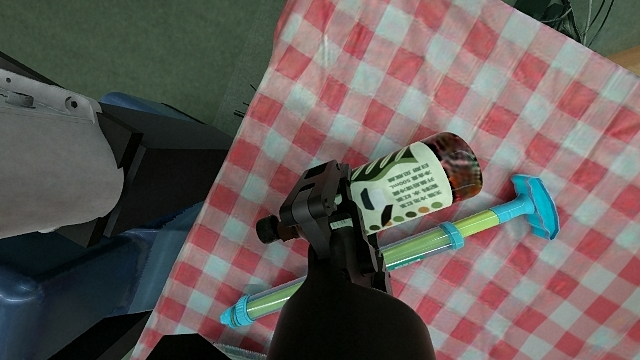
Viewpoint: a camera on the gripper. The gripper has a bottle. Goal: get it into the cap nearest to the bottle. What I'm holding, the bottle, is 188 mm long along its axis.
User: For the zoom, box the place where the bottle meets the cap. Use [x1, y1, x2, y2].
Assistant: [240, 190, 340, 290]
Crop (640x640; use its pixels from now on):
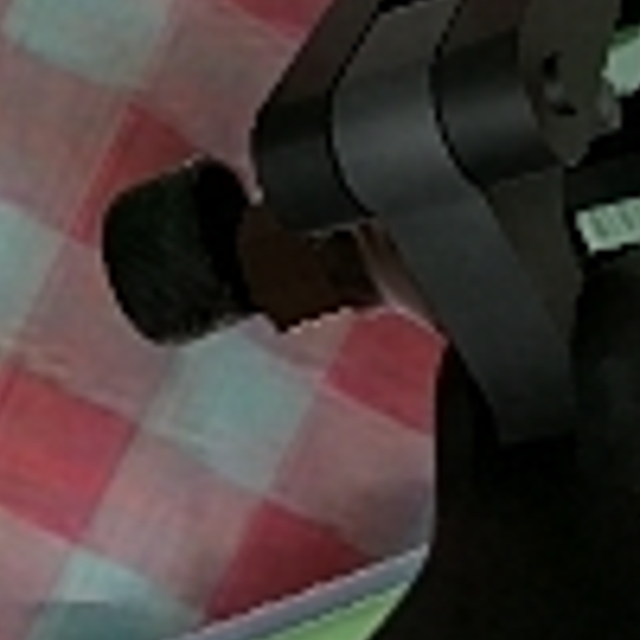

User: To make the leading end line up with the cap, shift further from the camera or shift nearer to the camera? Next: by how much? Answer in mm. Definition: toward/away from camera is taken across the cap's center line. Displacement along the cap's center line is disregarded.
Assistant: Unclear from this view: probably between 5.0 mm nearer and 6.0 mm further. I'd look again from closer, or from another side.

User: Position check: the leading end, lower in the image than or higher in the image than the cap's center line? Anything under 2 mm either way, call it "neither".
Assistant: Lower
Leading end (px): (272, 268)
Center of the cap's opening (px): (233, 232)
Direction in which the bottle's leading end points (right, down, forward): [-0.90, 0.39, 0.18]
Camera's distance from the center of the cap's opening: 22.2 cm
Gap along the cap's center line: 3.2 mm
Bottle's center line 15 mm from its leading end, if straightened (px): (350, 234)
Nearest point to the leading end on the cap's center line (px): (249, 225)
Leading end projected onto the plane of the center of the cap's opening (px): (255, 275)
